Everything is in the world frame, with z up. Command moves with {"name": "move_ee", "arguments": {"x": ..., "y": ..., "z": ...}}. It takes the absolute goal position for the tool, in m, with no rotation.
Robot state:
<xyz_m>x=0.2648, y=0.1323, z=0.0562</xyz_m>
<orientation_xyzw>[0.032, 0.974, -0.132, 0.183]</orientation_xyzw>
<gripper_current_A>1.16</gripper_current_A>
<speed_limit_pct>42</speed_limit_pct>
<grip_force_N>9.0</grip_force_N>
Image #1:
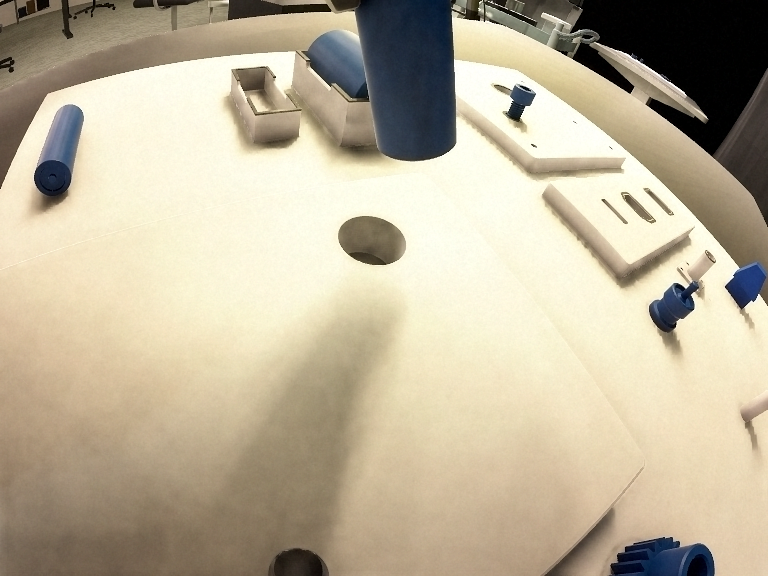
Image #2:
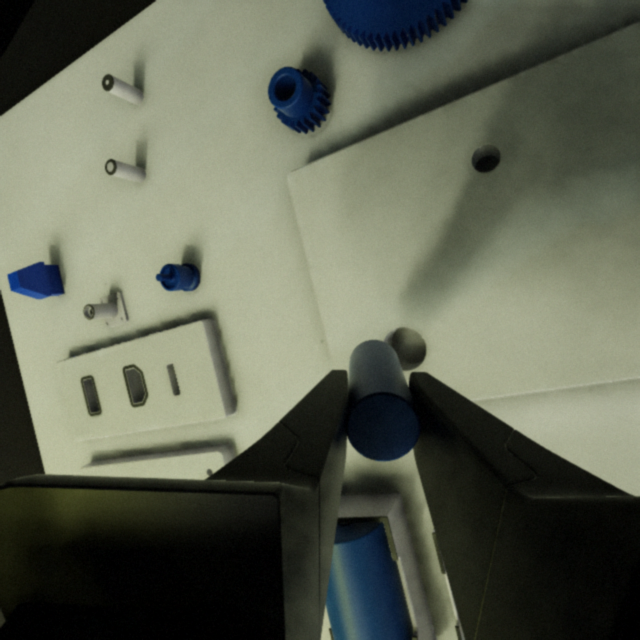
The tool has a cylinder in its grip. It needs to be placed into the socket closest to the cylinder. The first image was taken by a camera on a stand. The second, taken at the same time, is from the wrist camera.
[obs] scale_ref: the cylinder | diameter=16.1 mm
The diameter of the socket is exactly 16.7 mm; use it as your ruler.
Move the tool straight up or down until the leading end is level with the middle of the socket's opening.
{"name": "move_ee", "arguments": {"x": 0.2648, "y": 0.1323, "z": 0.0292}}

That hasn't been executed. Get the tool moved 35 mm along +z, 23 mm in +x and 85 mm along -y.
{"name": "move_ee", "arguments": {"x": 0.2878, "y": 0.0473, "z": 0.0912}}
